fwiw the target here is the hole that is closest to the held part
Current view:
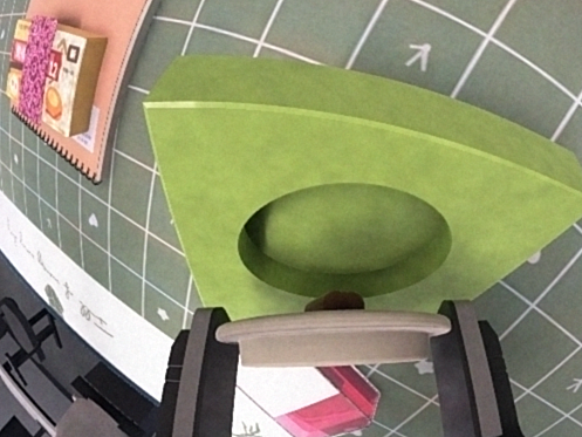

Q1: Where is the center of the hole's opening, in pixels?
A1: (345, 256)

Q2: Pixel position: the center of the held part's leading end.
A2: (332, 296)

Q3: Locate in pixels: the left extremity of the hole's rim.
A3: (241, 261)

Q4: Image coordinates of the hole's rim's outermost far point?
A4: (344, 299)

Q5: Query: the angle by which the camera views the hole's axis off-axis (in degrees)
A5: 59

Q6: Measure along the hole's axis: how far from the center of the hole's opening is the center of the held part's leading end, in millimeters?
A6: 13.9 mm

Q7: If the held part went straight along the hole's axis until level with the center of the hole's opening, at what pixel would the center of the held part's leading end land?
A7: (331, 252)

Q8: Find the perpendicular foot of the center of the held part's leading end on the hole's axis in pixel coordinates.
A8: (346, 300)

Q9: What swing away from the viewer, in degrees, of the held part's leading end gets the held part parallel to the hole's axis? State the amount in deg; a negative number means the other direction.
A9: 12

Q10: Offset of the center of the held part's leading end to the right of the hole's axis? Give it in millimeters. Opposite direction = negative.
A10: -4.0

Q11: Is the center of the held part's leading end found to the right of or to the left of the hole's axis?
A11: Left

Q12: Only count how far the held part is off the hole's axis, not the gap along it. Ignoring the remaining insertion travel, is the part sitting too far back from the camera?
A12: No.

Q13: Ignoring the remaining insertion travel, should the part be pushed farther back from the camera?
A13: Yes.
